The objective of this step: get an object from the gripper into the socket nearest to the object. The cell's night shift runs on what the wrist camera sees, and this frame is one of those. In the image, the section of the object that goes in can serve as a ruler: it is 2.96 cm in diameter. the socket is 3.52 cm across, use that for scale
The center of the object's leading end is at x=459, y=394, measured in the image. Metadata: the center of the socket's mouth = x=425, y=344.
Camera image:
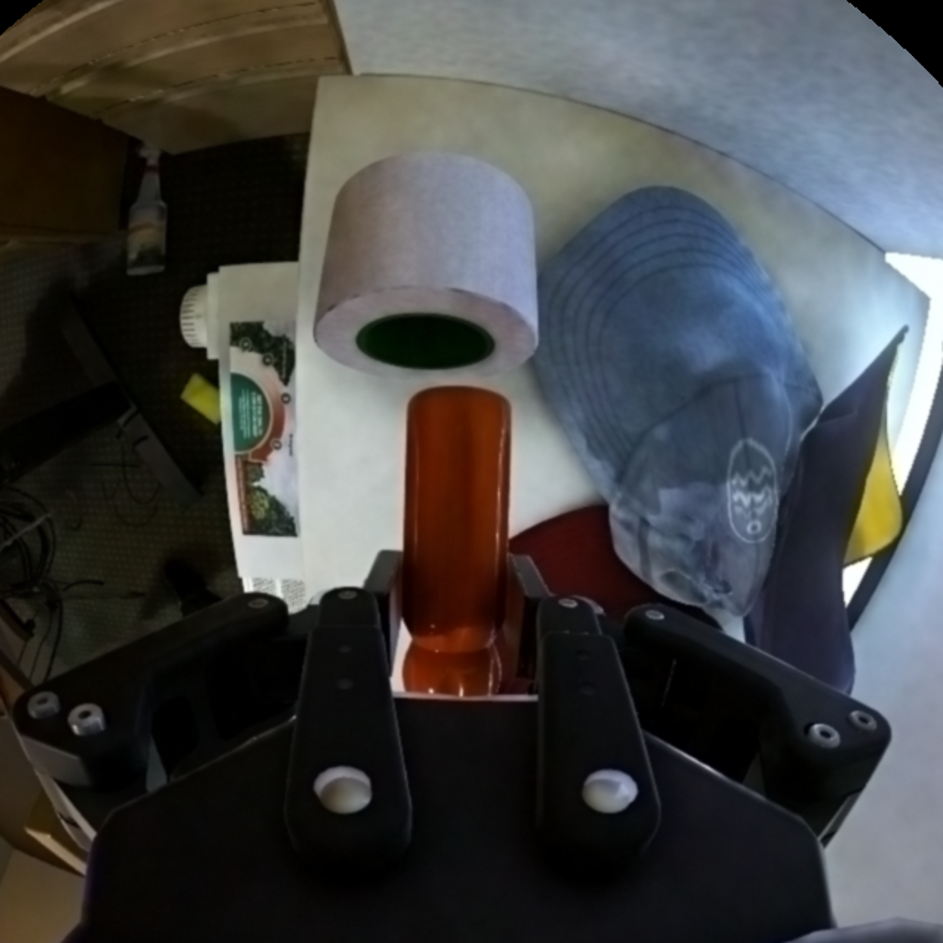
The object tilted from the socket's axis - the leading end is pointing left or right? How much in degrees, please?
Left, 0.6°
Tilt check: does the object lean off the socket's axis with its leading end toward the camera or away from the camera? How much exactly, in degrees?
Toward, 6.1°
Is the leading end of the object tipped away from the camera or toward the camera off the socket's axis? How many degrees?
Toward, 6.1°
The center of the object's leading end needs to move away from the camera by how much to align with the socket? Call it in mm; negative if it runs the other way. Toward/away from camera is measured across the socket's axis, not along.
-3.5
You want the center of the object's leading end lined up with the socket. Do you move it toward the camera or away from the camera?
Toward
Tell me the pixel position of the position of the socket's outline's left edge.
x=363, y=344
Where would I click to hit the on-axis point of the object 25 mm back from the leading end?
x=457, y=481
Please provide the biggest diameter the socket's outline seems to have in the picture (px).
124 px
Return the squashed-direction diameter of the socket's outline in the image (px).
51 px
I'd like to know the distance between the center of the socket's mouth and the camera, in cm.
13.5 cm
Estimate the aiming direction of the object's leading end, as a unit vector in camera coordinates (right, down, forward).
[0.03, -0.99, -0.10]
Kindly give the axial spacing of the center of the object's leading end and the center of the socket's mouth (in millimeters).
13.5 mm
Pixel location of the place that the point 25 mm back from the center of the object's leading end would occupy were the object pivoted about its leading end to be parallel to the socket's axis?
x=457, y=480
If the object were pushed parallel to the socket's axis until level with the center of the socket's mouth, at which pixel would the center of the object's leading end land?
x=461, y=351
